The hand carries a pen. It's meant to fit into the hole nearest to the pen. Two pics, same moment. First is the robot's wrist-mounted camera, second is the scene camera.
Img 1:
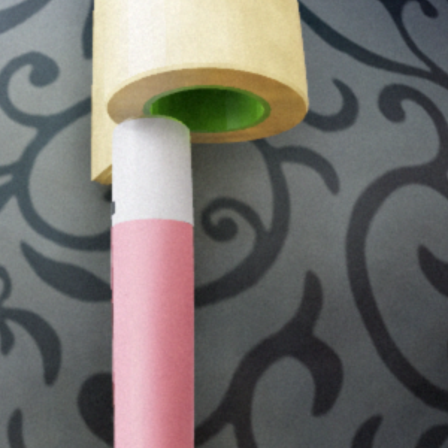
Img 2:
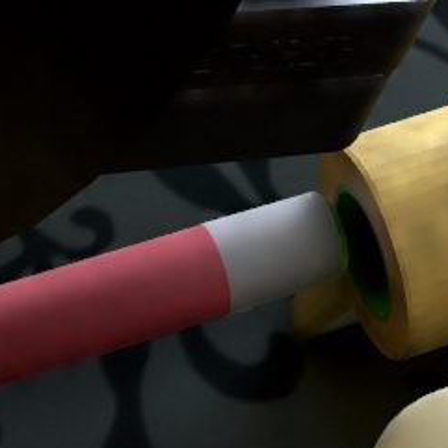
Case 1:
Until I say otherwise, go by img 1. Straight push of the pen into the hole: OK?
No. Move the pen 0.79 cm to the right and 0.52 cm toward the viewer. Then slide it straight in.
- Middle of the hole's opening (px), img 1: (206, 111)
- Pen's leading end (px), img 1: (151, 126)
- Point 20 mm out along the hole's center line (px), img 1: (209, 248)
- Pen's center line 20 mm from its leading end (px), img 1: (153, 254)
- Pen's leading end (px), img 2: (333, 232)
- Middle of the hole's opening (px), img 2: (362, 252)
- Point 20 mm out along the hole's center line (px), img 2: (207, 303)
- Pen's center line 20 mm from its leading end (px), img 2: (181, 279)
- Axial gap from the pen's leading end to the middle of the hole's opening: 0.03 cm
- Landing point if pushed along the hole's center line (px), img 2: (335, 231)
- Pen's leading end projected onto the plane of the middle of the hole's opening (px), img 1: (151, 125)
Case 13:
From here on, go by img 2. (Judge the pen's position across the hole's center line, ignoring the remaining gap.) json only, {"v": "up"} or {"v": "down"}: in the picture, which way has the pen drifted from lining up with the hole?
{"v": "up"}
